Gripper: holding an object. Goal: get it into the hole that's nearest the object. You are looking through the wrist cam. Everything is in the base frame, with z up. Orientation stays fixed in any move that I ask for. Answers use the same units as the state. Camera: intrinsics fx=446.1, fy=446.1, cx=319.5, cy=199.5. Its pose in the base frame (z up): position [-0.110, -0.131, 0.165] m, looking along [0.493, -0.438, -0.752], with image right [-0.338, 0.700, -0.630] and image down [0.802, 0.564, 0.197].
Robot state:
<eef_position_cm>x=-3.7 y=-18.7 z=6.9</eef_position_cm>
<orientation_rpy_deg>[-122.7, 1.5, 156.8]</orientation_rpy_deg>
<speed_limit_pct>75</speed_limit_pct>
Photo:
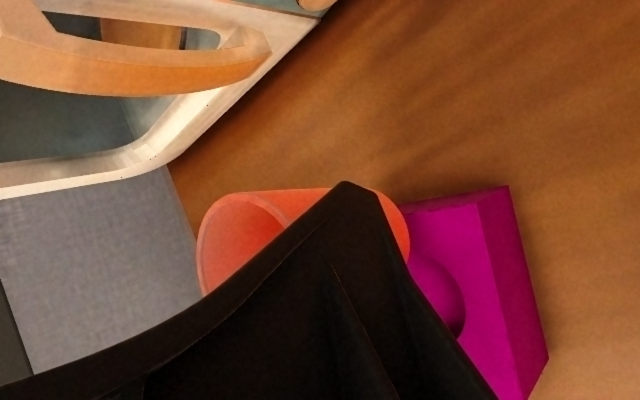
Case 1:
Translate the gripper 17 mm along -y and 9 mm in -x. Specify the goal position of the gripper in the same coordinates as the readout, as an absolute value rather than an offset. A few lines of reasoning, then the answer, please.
Now at x=-3.7 y=-18.7 z=6.9
Move by x=-0.9 y=-1.7 z=0.0
x: -3.7 - 0.9 = -4.6
y: -18.7 - 1.7 = -20.4
z: 6.9 + 0.0 = 6.9
So: x=-4.6 y=-20.4 z=6.9

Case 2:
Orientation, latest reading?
[-122.7, 1.5, 156.8]
